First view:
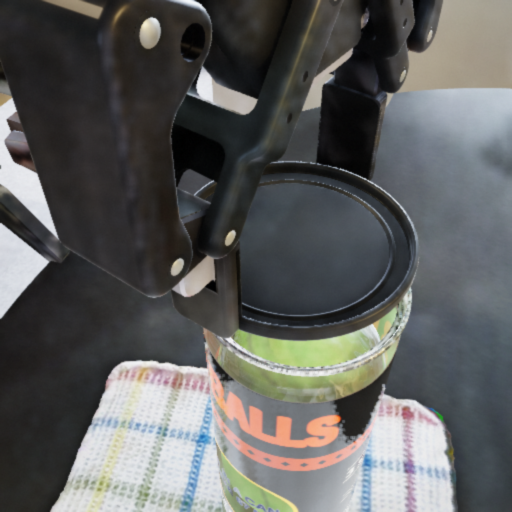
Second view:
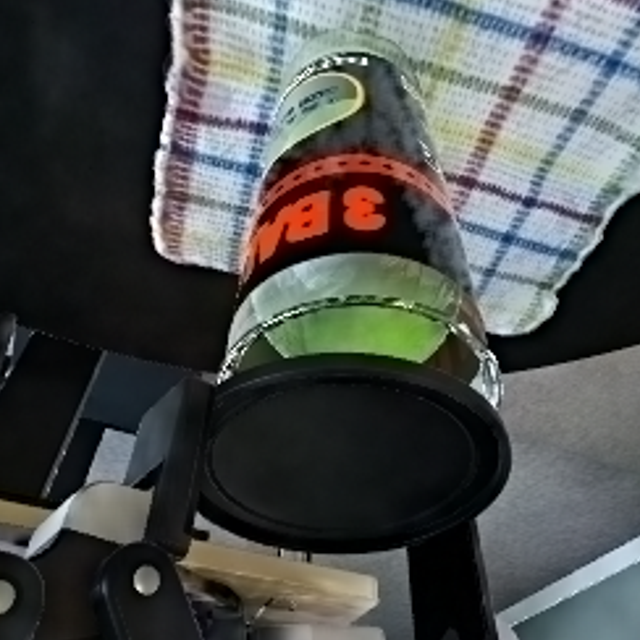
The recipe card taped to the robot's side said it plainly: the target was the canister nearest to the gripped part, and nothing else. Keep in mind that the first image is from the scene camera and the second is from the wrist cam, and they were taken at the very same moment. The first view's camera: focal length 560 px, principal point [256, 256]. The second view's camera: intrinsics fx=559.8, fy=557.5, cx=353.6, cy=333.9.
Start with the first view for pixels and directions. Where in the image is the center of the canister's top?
[303, 281]
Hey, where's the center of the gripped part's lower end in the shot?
[293, 244]
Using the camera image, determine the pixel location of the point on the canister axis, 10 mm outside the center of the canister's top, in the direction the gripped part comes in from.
[305, 261]
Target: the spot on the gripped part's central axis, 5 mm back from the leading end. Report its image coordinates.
[294, 233]
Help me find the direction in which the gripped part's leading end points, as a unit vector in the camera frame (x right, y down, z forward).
[0.00, 0.71, 0.71]
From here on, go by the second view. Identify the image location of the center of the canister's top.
[358, 409]
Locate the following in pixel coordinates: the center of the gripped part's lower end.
[342, 462]
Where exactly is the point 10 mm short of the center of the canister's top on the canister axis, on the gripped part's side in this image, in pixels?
[359, 441]
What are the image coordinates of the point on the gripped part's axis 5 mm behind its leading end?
[342, 480]
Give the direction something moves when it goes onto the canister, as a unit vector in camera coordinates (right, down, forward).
[-0.02, -0.70, 0.72]
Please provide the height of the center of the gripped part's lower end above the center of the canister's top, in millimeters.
14 mm
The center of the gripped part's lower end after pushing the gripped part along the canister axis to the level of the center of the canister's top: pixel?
[342, 417]
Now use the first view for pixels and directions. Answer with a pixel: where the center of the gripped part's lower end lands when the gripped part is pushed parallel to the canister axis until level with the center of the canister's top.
[291, 273]
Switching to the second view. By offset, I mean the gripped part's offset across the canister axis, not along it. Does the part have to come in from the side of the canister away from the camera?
Yes
